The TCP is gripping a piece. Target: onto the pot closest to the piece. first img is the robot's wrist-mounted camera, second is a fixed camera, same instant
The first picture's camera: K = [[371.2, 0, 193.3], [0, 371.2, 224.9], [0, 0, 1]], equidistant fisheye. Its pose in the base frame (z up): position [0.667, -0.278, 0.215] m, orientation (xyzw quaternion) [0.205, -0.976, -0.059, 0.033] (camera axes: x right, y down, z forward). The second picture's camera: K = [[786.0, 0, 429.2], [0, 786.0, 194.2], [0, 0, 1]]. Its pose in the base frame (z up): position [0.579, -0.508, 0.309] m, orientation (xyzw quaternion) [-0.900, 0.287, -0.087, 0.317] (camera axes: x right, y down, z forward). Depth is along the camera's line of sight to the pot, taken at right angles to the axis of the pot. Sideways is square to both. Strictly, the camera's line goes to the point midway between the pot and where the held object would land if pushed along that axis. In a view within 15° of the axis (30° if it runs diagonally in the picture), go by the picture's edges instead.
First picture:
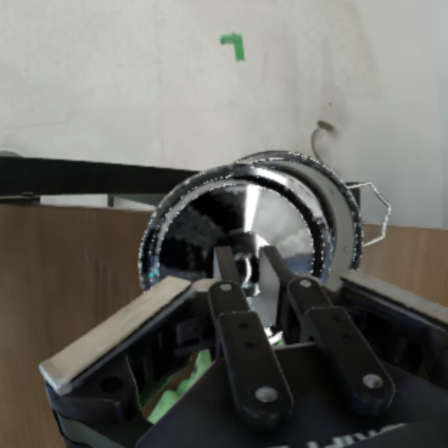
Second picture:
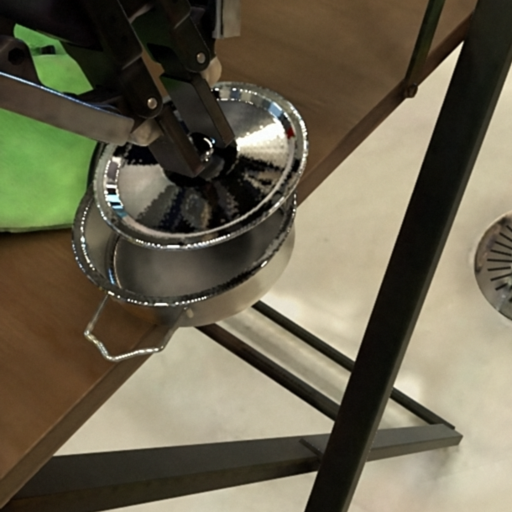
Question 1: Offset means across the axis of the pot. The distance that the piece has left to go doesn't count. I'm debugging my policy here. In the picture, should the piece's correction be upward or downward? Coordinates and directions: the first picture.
Upward
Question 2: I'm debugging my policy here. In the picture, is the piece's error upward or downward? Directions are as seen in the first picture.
Downward
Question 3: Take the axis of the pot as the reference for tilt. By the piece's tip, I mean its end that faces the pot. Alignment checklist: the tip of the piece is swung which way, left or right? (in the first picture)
left
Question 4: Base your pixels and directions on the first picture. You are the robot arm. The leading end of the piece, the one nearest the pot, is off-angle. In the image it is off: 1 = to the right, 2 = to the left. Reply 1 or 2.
2
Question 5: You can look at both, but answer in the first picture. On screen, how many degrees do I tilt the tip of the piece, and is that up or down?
3.2°, down
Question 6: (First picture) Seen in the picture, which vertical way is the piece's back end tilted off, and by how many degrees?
Down, 3.2°
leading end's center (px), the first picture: [239, 264]
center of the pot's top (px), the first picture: [279, 247]
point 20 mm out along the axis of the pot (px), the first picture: [290, 255]
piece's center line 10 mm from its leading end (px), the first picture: [243, 270]
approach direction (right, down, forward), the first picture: [-0.04, -0.13, 0.99]
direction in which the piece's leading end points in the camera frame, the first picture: [-0.09, -0.18, 0.98]
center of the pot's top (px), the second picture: [185, 208]
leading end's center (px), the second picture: [203, 162]
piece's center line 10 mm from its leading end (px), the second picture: [195, 148]
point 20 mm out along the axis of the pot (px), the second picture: [172, 180]
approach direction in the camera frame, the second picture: [0.03, 0.62, 0.78]
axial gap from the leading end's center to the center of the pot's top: 5.2 mm
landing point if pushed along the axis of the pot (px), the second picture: [206, 170]
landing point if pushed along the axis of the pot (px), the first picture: [237, 261]
